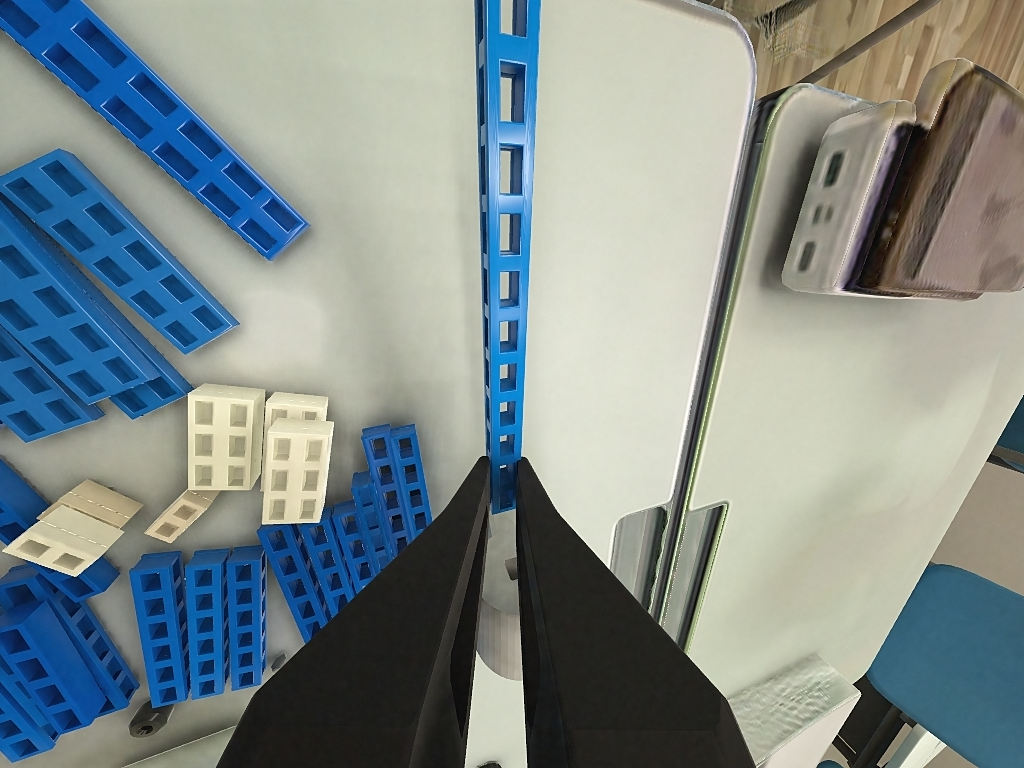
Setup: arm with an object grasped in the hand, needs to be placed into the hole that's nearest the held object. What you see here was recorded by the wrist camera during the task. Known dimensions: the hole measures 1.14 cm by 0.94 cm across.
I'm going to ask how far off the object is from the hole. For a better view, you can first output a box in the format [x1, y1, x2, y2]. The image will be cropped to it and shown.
[380, 370, 620, 610]
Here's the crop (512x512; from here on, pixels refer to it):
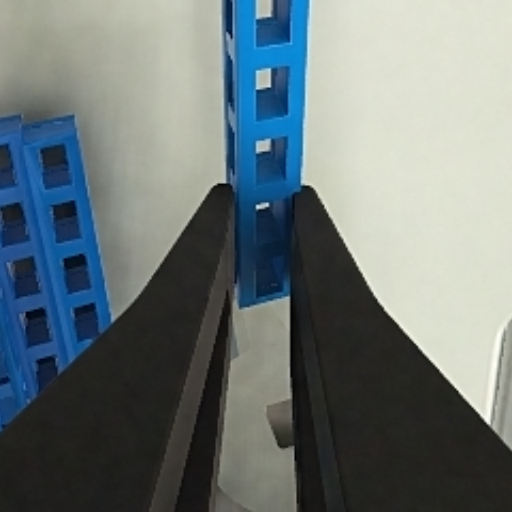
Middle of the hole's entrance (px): (300, 418)
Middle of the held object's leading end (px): (262, 284)
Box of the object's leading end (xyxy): [227, 260, 297, 310]
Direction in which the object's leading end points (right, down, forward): [-0.02, 0.87, 0.49]
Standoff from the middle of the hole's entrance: 2.97 cm
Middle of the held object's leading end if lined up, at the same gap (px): (304, 283)
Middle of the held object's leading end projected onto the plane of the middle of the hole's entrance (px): (261, 419)
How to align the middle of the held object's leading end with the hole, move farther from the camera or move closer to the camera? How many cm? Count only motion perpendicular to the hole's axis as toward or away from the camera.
Farther, 0.03 cm
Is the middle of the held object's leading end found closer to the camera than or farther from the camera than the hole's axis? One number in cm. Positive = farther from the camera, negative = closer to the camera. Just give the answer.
-0.03
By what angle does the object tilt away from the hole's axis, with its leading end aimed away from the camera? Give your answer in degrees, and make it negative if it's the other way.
10
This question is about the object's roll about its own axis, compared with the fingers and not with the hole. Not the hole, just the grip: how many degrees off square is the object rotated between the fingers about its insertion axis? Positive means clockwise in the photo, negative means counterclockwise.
-19°
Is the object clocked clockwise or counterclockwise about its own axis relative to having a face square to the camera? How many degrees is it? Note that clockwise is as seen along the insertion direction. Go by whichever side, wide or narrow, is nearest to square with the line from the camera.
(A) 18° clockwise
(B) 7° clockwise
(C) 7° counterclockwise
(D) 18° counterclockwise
D
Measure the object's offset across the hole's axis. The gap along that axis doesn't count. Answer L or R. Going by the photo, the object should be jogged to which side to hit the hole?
R
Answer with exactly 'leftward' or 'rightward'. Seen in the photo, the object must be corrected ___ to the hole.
rightward
